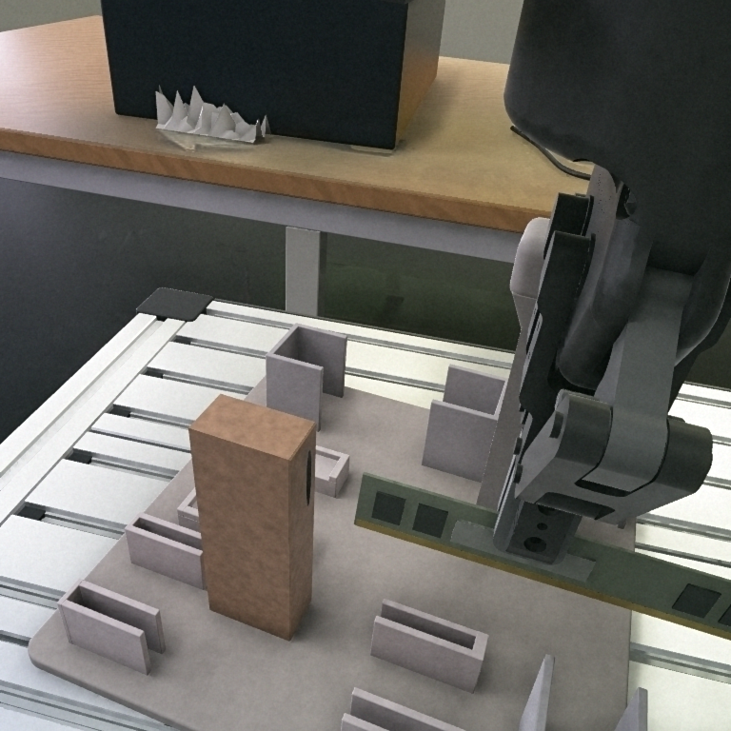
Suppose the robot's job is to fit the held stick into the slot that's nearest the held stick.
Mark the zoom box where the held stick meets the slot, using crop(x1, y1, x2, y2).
crop(260, 280, 680, 700)
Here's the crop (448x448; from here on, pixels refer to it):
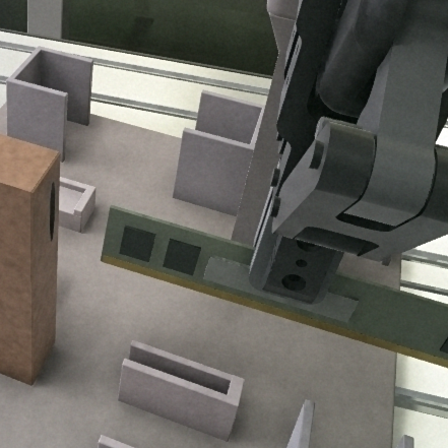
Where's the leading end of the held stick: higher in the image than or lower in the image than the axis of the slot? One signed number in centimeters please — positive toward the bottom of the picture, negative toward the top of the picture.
0.13
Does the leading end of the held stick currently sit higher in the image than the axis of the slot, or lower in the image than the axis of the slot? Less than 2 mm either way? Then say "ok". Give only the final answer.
ok
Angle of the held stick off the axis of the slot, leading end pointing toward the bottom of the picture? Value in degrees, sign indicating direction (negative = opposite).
1
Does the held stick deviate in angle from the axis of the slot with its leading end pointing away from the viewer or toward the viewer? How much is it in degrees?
toward, 6°
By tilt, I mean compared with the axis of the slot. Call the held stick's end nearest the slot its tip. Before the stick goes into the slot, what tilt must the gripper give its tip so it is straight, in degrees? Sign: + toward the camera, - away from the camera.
-6°
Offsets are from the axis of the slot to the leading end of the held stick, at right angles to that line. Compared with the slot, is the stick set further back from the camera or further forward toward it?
Further back
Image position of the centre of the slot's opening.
(52, 212)
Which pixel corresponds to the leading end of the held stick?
(105, 233)
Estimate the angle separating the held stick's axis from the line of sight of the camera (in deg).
84°
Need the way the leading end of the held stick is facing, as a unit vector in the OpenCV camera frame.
[-0.96, -0.26, 0.14]
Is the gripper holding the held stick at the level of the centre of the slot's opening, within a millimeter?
no
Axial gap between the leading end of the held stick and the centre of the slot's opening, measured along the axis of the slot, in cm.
1.78 cm
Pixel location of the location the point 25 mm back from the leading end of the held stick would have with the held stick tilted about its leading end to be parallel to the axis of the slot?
(180, 258)
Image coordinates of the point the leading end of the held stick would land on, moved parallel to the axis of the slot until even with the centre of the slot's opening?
(54, 217)
